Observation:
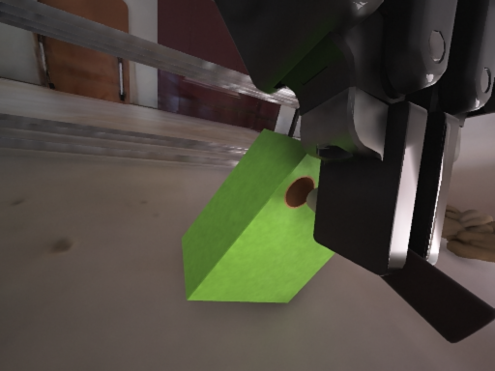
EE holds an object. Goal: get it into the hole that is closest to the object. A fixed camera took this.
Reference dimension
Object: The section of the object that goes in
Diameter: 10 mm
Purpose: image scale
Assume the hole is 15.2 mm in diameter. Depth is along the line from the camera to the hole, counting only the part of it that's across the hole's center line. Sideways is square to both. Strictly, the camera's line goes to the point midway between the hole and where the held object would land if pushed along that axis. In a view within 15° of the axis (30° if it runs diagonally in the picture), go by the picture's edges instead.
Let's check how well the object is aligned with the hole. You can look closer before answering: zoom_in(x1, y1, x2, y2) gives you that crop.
zoom_in(270, 130, 370, 230)
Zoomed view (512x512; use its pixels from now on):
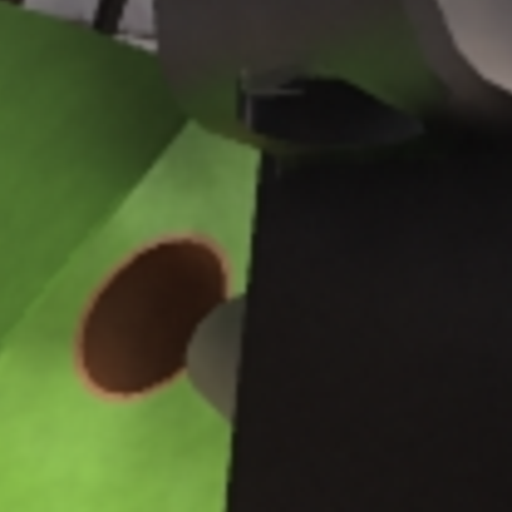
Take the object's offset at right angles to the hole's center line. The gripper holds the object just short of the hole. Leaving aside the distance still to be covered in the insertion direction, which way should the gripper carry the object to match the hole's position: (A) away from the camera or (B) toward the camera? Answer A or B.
B
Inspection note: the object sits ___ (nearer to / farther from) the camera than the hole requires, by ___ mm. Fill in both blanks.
Farther from, 1 mm
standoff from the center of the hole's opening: 7 mm
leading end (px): (236, 341)
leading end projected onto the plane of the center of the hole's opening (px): (179, 302)
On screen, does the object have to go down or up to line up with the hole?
Down
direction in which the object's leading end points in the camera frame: [-0.27, -0.48, 0.84]
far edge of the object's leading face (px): (268, 365)
